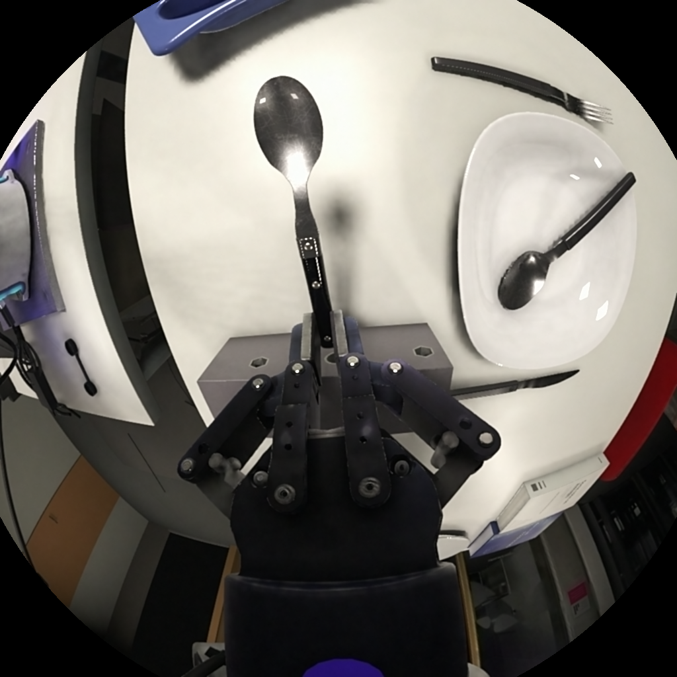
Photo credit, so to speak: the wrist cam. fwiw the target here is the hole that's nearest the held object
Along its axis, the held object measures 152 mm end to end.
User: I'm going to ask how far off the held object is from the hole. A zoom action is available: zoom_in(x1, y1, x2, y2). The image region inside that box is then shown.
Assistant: zoom_in(260, 260, 400, 400)
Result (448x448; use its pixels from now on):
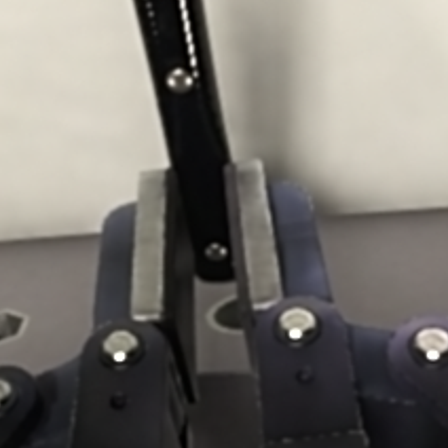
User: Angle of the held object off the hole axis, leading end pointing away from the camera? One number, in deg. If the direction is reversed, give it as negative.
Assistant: 19
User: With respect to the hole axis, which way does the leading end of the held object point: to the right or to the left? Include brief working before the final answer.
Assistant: Leading end at (224, 278)
50 mm back along its center line: (183, 76)
If it were straight, that would be at (194, 38)
The difference has a component of 12.8 px to the left
At about 5.81 px/mm, that's 12.8 / 5.81 = 2.2 mm
Its rear end leans asin(2.2 / 50) = 3° that way, so its leading end points to the right
Answer: right
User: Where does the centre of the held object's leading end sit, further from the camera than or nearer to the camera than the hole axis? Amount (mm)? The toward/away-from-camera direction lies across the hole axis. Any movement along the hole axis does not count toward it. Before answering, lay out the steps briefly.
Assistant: Leading end at (224, 278), hole at (253, 312)
Gap along the axis ≈ 11.6 mm
Pushed straight in, it lands at (231, 326)
Its miss has a component of 10.5 px nearer to the camera
Scale that way ≈ 2.5 px/mm
Offset = 10.5 / 2.5 = 4.2 mm
Answer: nearer, 4.2 mm
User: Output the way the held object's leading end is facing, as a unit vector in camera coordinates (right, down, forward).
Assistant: [0.11, 0.68, 0.72]
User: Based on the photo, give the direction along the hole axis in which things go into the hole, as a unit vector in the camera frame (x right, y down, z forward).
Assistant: [0.10, 0.88, 0.46]
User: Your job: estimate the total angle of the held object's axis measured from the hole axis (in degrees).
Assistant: 19°
